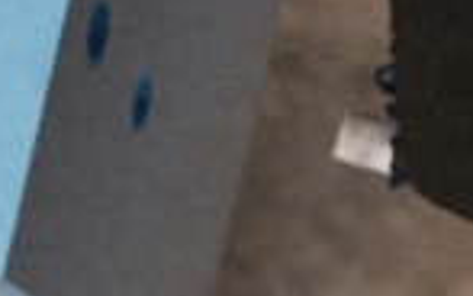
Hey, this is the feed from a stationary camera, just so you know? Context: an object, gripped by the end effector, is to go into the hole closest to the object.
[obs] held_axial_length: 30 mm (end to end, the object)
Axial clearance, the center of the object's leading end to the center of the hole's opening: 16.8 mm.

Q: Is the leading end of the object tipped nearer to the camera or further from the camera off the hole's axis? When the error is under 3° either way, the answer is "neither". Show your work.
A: If it were straight, the object would be seen about 82° from end-on
It's seen about 90° from end-on
Its back end leans 90 - 82 = 8° further from the camera, so its leading end points nearer to the camera
Answer: Nearer

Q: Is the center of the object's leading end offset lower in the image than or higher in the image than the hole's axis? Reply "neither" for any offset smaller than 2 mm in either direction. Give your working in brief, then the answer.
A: Leading end at (338, 131), hole at (142, 102)
Gap along the axis ≈ 16.8 mm
Pushed straight in, it lands at (149, 94)
Its miss has a component of 9.4 px toward the top of the picture
Scale that way ≈ 12.0 px/mm
Offset = 9.4 / 12.0 = 0.8 mm
Answer: neither
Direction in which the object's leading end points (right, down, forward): [-0.96, -0.29, 0.00]
